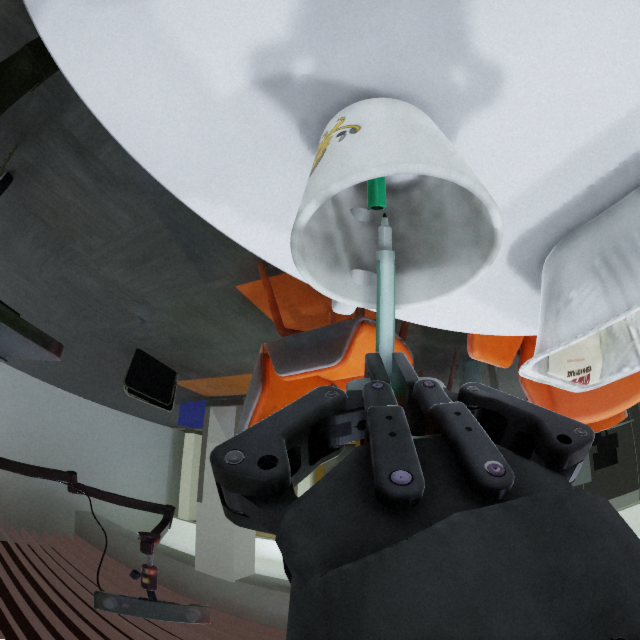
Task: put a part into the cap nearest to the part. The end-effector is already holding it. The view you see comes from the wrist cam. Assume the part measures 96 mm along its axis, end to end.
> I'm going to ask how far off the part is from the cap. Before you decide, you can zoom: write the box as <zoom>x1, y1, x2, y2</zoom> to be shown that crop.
<zoom>330, 180, 430, 280</zoom>
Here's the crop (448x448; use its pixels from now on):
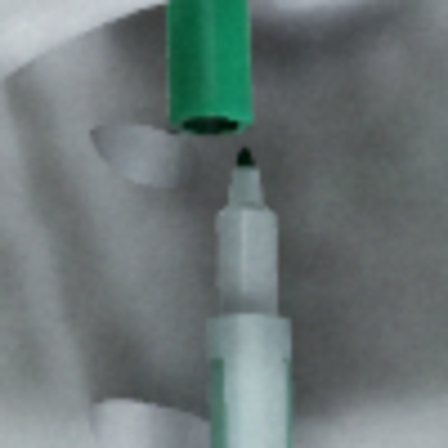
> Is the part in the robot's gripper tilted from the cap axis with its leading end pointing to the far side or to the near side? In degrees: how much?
0°
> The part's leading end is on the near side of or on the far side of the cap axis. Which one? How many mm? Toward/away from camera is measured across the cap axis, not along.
Far side, 1.6 mm
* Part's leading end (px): (244, 147)
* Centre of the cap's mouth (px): (210, 125)
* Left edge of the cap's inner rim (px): (180, 125)
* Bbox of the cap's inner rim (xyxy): [181, 117, 240, 133]
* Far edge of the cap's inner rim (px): (211, 133)
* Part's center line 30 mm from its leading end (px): (249, 392)
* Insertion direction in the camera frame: [0.00, -1.00, -0.07]
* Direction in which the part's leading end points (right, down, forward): [0.00, -1.00, -0.06]
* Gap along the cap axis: 2.3 mm
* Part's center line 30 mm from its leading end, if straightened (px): (249, 392)
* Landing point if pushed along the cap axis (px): (244, 128)
